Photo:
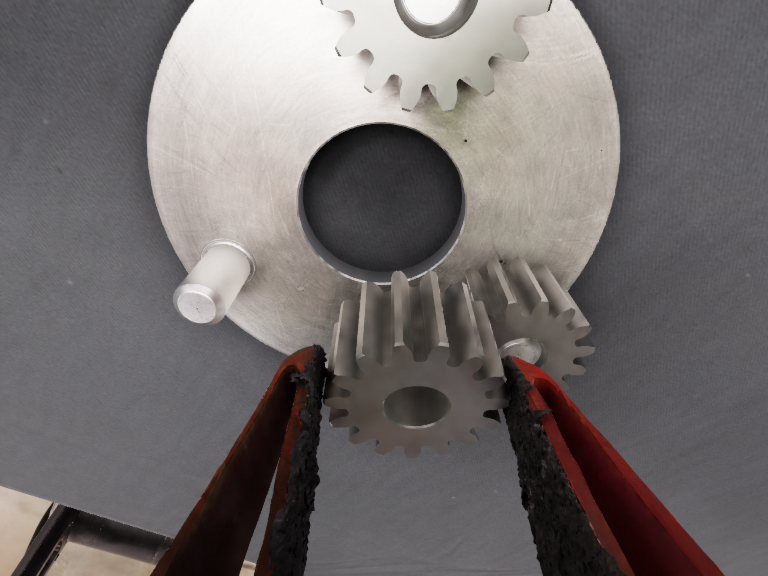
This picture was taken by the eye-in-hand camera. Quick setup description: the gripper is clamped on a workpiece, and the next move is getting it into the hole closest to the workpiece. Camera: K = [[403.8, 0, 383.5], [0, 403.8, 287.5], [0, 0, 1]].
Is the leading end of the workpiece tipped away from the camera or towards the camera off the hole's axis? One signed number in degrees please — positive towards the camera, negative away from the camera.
5
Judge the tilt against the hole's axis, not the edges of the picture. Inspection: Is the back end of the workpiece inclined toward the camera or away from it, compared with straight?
The back end is inclined 5° away from the camera.
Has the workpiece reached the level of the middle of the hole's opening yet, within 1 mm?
No
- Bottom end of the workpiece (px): (411, 331)
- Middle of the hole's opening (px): (381, 212)
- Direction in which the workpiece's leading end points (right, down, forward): [0.01, -0.61, 0.79]
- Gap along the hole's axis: 28 mm
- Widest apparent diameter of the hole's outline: 169 px
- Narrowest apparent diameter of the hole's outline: 158 px
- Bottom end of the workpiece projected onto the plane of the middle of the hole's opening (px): (408, 280)
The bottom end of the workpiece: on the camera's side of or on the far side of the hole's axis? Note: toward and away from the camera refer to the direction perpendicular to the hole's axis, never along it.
Far side
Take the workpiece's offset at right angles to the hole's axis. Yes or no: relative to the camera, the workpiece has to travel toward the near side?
Yes
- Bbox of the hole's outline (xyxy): [298, 124, 465, 283]
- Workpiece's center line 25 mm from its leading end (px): (416, 407)
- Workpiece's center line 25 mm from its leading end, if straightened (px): (415, 401)
